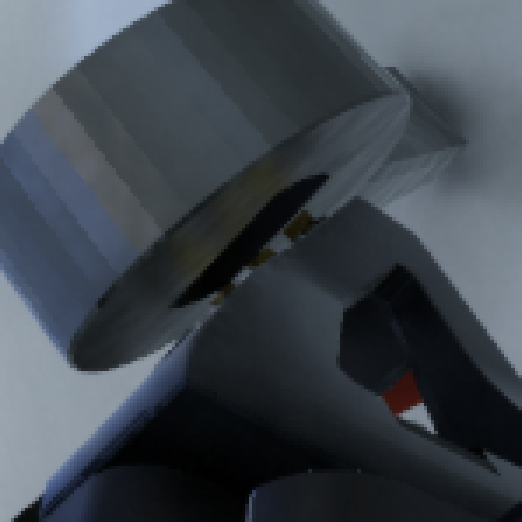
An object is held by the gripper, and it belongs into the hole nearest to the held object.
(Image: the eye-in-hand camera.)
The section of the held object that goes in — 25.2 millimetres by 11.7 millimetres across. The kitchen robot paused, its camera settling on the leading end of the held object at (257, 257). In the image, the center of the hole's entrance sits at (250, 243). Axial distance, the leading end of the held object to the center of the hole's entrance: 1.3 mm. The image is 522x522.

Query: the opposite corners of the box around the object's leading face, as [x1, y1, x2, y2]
[211, 209, 304, 302]

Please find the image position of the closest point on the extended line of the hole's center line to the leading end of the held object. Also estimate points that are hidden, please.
(255, 249)

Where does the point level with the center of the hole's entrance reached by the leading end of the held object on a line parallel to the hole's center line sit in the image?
(251, 250)

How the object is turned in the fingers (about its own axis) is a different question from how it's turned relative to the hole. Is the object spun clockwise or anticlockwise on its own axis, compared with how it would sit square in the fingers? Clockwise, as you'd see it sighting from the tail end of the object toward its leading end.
Clockwise

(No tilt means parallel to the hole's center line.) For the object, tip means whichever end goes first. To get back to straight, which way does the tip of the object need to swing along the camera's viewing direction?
Away from the camera

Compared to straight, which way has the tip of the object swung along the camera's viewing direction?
Toward the camera

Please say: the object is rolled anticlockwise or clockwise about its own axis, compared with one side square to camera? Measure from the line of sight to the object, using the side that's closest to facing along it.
Anticlockwise

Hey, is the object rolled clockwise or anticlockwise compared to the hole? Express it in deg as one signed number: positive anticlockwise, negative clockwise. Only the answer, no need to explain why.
-9

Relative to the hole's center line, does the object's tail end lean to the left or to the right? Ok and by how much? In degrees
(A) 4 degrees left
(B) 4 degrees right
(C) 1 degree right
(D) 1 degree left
B

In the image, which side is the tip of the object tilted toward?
Left

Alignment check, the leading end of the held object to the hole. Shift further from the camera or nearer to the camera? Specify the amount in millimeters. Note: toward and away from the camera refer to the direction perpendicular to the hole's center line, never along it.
Hard to tell from this view: somewhere between 12.0 mm nearer and 1.0 mm nearer. I'd look again from closer, or from another side.

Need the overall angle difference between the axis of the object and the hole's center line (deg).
6 degrees
